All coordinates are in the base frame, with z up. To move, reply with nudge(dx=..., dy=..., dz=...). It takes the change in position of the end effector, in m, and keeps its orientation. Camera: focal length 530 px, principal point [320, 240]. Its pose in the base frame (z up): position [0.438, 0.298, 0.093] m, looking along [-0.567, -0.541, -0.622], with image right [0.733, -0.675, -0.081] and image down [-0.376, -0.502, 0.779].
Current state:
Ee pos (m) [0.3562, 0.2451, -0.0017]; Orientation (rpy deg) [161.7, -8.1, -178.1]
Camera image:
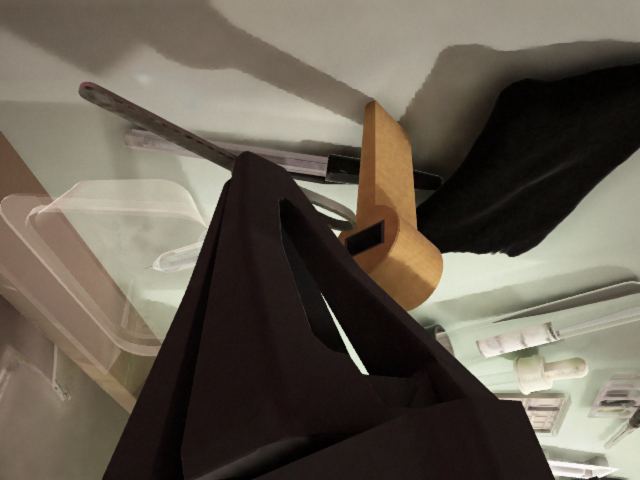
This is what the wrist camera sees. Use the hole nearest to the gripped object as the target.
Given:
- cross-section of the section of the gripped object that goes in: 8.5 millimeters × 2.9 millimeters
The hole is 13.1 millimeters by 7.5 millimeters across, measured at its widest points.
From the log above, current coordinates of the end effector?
[0.3562, 0.2451, -0.0017]

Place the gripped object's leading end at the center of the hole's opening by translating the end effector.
nudge(dx=0.0007, dy=-0.0045, dz=0.0032)

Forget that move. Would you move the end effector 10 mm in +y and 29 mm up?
nudge(dx=0.0000, dy=0.0100, dz=0.0290)

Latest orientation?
[161.7, -8.1, -178.1]
